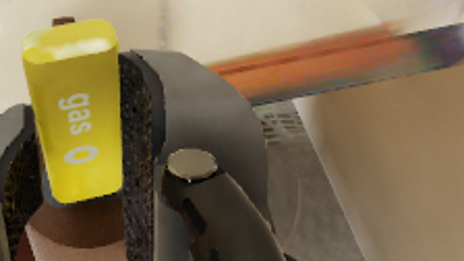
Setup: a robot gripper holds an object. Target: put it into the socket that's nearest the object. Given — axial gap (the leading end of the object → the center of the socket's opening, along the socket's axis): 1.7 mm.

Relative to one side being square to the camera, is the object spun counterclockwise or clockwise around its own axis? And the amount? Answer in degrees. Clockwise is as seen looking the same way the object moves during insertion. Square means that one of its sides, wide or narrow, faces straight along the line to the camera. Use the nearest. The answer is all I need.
Counterclockwise, 5°

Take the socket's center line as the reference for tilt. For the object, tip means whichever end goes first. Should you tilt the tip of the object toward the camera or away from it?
away

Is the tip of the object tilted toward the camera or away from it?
toward

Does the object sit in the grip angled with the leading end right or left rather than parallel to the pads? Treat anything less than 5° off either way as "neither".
neither

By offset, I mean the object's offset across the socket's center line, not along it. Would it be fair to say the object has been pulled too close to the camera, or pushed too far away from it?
pulled

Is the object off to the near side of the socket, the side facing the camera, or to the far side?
near

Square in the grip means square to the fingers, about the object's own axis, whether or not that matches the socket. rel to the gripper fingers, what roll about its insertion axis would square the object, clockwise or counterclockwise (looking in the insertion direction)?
clockwise

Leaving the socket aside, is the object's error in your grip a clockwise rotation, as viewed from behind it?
No

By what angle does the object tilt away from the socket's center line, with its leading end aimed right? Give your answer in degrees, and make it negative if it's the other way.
1

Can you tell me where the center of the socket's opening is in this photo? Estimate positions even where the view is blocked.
(87, 179)

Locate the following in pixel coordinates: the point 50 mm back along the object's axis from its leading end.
(73, 73)

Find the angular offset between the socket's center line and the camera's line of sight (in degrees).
28°

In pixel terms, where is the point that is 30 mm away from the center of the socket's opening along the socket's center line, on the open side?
(83, 124)

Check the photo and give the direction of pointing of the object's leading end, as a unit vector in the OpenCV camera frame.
[0.03, 0.65, 0.76]

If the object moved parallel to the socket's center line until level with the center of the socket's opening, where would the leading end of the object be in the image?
(87, 187)

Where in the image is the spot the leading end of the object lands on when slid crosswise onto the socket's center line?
(87, 177)

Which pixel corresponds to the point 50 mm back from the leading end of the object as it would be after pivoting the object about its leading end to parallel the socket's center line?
(78, 80)
